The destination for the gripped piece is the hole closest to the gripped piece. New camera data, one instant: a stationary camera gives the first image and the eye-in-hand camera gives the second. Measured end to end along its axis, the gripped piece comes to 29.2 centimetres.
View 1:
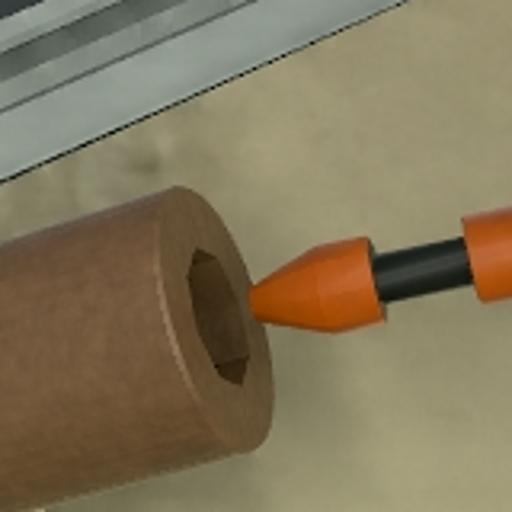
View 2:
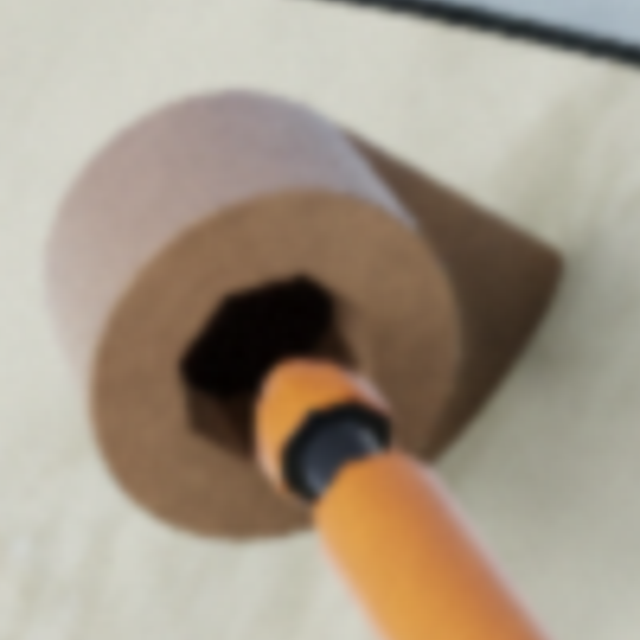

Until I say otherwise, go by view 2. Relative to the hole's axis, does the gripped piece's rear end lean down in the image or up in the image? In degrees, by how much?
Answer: Down, 9°
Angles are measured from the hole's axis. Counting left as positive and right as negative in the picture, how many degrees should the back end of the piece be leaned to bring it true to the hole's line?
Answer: 3°
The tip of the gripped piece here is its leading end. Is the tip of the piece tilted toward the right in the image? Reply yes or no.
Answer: no
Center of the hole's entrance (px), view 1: (219, 316)
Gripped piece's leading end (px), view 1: (251, 305)
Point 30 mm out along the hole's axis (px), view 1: (481, 239)
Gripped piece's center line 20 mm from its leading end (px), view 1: (434, 268)
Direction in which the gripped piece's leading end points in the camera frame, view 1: [-0.96, 0.22, 0.18]
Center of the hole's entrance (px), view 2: (275, 369)
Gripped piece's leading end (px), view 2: (287, 381)
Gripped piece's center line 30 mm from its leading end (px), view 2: (398, 544)
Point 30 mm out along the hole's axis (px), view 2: (342, 486)
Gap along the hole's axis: 3.9 mm
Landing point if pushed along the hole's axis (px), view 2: (279, 367)
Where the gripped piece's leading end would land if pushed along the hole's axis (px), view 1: (219, 314)
